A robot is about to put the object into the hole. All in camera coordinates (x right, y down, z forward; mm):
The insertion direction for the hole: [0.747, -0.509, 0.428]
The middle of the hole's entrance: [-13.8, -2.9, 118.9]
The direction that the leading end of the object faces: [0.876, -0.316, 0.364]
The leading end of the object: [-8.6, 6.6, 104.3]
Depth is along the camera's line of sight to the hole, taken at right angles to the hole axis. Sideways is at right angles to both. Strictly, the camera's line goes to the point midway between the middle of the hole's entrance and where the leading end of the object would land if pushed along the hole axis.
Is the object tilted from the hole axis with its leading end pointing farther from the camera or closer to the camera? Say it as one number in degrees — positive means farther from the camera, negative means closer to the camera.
-4.0
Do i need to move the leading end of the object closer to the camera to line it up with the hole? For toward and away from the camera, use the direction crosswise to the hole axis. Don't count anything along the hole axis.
no
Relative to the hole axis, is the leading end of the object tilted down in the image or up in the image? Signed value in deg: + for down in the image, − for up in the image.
+13.2
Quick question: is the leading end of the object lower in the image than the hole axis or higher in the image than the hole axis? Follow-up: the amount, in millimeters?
10.2 mm lower
